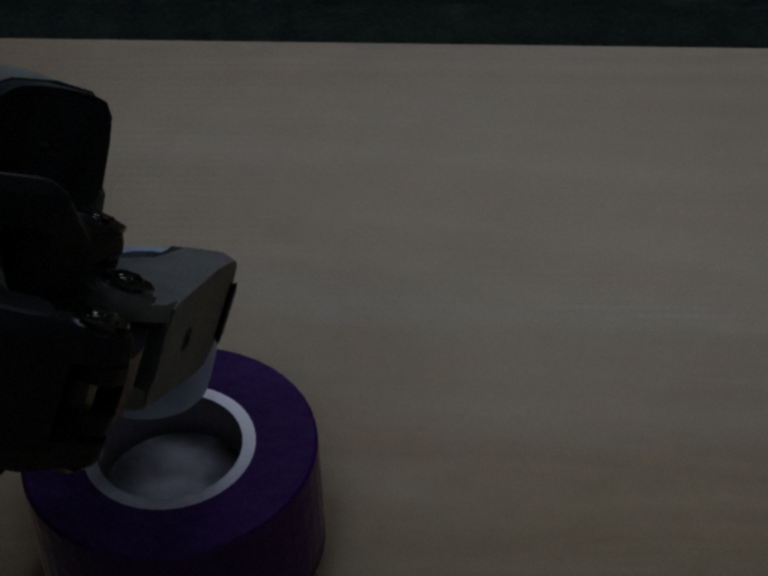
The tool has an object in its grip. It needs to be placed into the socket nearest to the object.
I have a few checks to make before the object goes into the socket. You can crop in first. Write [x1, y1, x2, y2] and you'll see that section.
[0, 206, 370, 576]
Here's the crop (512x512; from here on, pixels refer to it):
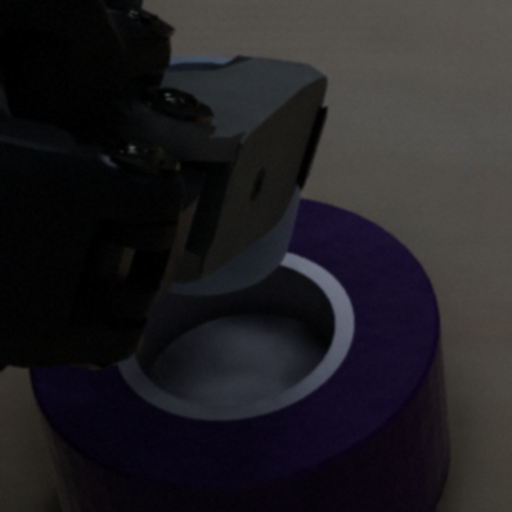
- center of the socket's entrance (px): [234, 330]
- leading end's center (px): [198, 248]
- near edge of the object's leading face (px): [208, 299]
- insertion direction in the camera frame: [0.04, 0.76, 0.65]
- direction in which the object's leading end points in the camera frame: [-0.10, 0.86, 0.50]
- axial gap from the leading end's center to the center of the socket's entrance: 11 mm
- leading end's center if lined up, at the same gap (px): [225, 273]
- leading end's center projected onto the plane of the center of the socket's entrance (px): [208, 306]

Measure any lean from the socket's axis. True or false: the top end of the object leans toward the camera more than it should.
False

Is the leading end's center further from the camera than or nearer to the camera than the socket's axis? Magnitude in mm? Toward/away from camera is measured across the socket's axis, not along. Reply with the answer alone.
6 mm further

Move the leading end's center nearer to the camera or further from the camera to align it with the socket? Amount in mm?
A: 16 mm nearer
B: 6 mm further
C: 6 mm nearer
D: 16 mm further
C

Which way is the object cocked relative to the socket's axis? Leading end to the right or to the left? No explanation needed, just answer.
left
